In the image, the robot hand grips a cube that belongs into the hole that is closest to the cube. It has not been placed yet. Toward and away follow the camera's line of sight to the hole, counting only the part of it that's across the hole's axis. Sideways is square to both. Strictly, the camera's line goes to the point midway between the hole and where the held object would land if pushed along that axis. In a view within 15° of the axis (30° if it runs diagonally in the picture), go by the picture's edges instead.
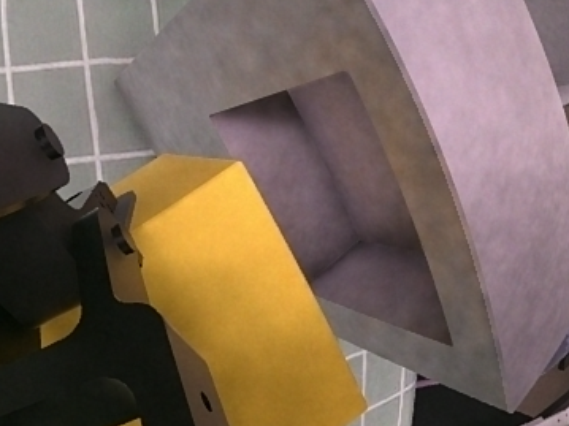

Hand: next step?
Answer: Swing the cube's back end 6° toward the camera, pivoting on its leading end. Shift the cube 6.6 mm toward the camera. Then push it straight in.
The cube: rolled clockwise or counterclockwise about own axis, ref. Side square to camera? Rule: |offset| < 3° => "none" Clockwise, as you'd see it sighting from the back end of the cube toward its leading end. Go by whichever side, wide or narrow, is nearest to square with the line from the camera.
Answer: clockwise
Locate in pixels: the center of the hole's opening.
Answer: (319, 214)
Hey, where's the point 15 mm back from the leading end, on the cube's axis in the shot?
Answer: (211, 296)
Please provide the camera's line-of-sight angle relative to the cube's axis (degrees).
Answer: 79
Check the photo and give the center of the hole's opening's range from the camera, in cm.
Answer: 13.3 cm
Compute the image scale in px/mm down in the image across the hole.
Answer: 3.6
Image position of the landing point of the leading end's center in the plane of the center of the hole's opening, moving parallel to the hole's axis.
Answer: (312, 222)
